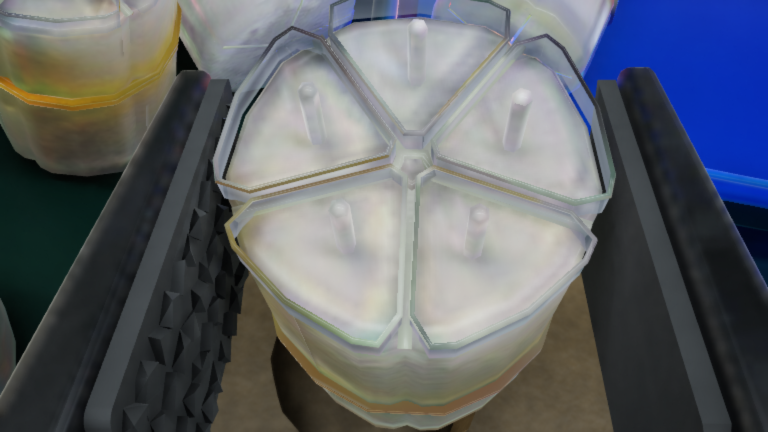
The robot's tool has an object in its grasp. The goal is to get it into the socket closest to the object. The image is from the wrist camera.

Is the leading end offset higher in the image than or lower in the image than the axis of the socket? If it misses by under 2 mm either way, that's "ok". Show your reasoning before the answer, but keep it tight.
Leading end at (412, 312), socket at (380, 361)
Gap along the axis ≈ 21.7 mm
Pushed straight in, it lands at (383, 343)
Its miss has a component of 18.3 px toward the top of the picture
Scale that way ≈ 5.39 px/mm
Offset = 18.3 / 5.39 = 3.4 mm
Answer: higher
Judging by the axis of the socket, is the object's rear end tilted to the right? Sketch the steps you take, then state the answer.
Leading end at (412, 312)
50 mm back along its center line: (412, 189)
If it were straight, that would be at (522, 193)
The difference has a component of 106.2 px to the left
At about 8.74 px/mm, that's 106.2 / 8.74 = 12.2 mm
Its rear end leans asin(12.2 / 50) = 14° that way, so its leading end points to the right
Answer: no
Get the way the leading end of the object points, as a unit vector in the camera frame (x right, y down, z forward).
[0.03, 0.37, 0.93]
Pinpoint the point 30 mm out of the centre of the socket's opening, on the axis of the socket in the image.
(422, 319)
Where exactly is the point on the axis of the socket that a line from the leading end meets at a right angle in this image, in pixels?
(409, 332)
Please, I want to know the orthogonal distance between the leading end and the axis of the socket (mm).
3.4 mm
